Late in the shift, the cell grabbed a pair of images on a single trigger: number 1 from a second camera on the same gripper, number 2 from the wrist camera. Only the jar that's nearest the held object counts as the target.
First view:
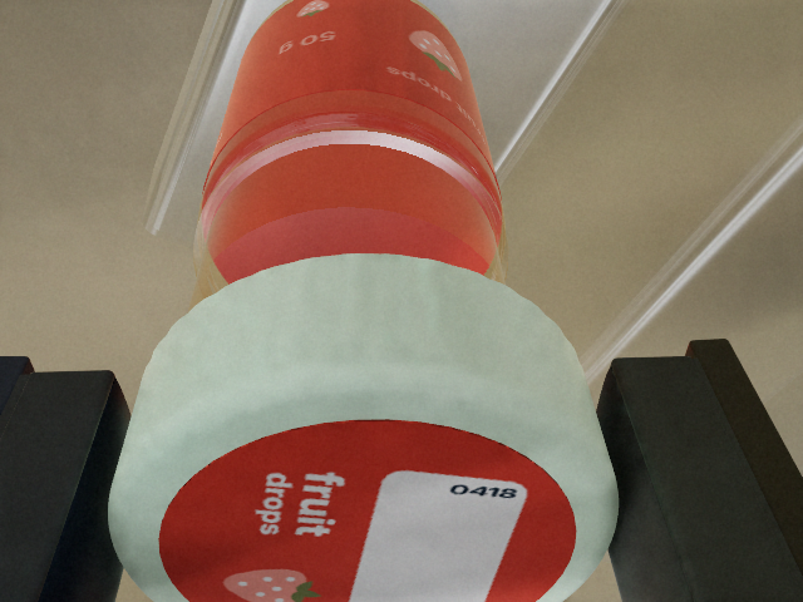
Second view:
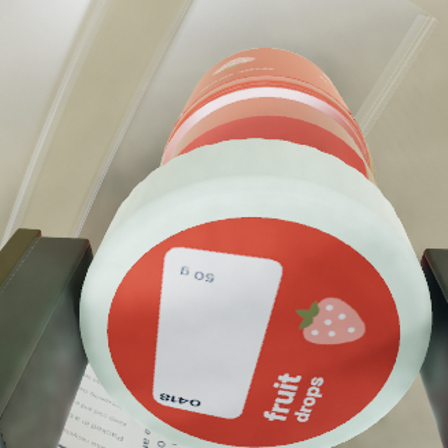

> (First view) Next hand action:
Move the held object 2 mm to the left and 3 mm further from the camera. Then guide it straight on.
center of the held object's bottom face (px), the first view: (366, 427)
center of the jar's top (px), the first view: (351, 343)
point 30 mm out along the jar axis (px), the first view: (346, 522)
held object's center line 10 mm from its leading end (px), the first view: (367, 494)
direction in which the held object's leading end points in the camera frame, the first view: [-0.04, -0.64, 0.76]
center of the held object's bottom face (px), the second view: (256, 287)
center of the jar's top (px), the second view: (268, 229)
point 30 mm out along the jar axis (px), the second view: (271, 314)
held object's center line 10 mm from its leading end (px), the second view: (255, 321)
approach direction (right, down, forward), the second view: [0.00, -0.41, 0.91]
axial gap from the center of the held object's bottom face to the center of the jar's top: 18 mm
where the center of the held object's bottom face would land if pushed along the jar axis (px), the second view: (256, 240)
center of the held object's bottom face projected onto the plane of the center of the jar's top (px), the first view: (367, 330)
